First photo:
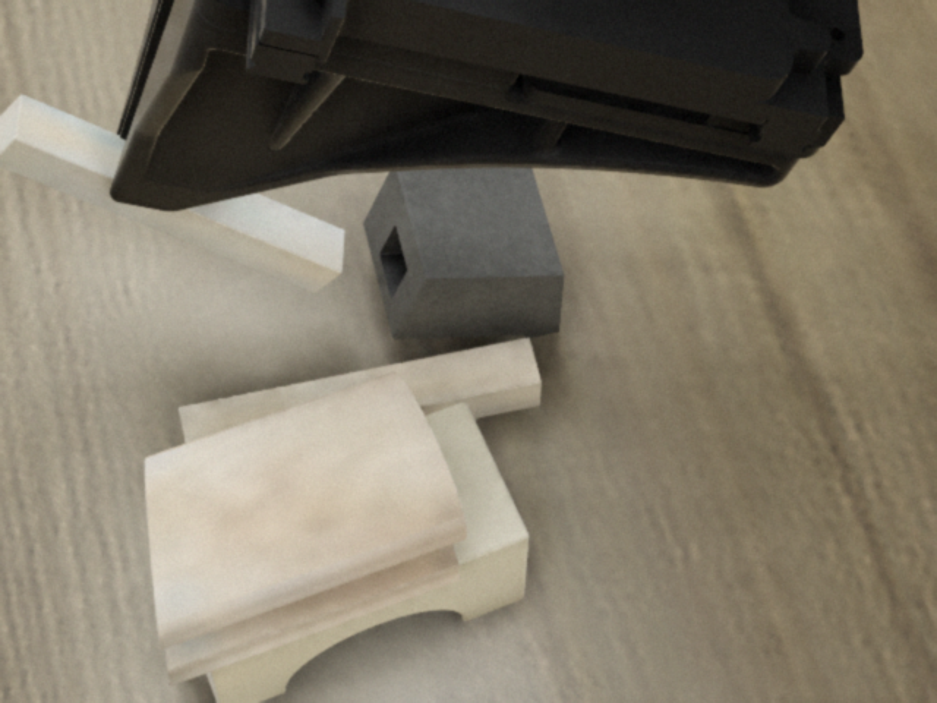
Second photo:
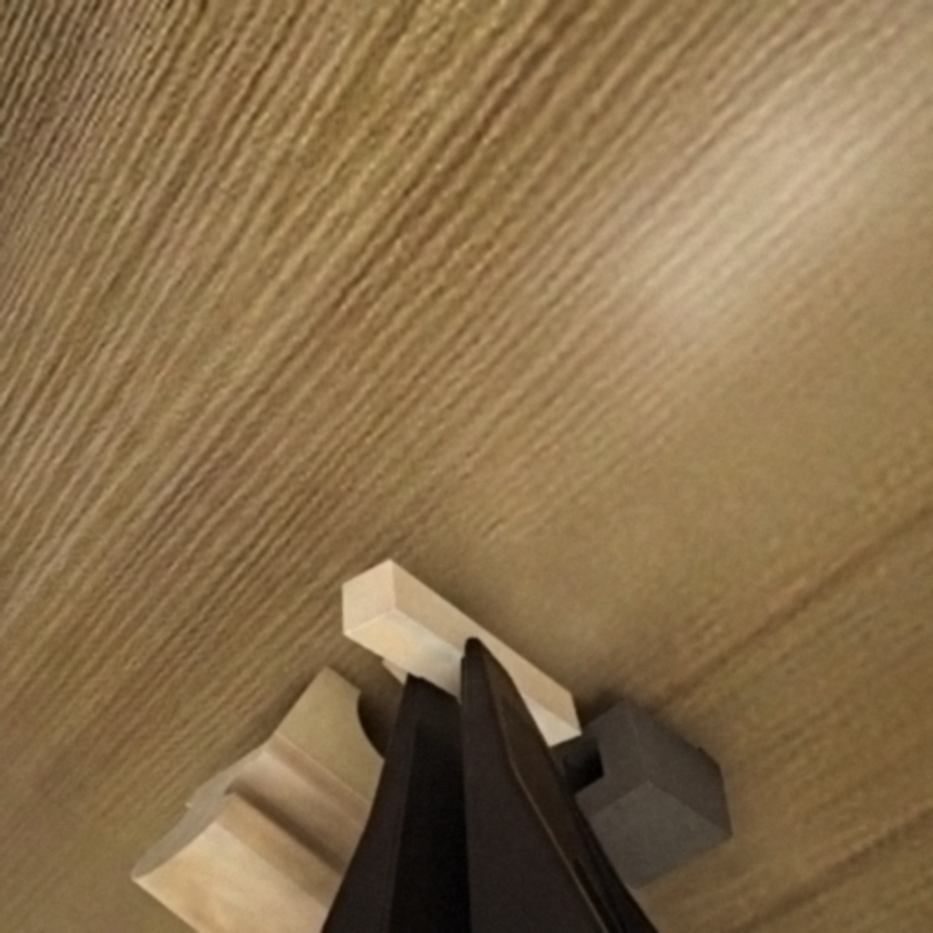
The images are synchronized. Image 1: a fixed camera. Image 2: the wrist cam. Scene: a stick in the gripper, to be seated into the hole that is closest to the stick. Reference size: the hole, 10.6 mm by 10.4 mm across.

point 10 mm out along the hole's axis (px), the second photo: [552, 746]
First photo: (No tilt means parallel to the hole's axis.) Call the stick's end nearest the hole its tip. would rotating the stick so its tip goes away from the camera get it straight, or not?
no
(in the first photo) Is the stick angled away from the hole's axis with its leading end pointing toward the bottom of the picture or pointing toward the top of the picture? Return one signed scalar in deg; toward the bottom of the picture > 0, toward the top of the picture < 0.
+21
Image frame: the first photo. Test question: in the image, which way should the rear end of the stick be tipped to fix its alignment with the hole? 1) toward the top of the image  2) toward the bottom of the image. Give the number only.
2
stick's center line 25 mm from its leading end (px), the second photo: [503, 685]
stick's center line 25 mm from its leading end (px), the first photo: [219, 216]
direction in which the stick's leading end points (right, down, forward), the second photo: [0.52, 0.54, 0.67]
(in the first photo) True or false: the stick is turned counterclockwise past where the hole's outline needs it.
False
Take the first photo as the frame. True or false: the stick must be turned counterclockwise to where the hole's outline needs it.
True
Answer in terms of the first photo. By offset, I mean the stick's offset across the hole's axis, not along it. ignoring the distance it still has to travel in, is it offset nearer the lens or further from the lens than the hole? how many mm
further from the lens, 5.5 mm
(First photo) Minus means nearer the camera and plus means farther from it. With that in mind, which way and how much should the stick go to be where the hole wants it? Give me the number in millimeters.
-5.5 mm
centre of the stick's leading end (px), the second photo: [556, 720]
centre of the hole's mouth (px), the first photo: [393, 262]
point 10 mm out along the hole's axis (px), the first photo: [344, 263]
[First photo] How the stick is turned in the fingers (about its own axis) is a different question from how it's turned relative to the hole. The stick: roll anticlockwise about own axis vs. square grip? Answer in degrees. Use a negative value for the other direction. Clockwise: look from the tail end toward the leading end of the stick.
-1
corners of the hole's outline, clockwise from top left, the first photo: [395, 223], [407, 270], [391, 299], [379, 254]
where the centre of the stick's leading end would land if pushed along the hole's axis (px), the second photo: [589, 742]
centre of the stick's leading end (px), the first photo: [330, 262]
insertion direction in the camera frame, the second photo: [0.74, 0.58, 0.34]
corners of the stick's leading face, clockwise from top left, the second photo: [532, 707], [570, 692], [582, 734], [542, 750]
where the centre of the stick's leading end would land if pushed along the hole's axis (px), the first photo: [382, 261]
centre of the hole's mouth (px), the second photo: [582, 766]
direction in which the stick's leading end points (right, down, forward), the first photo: [0.80, 0.32, 0.50]
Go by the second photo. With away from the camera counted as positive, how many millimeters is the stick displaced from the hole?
1.6 mm
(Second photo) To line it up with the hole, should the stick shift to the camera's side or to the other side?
the camera's side
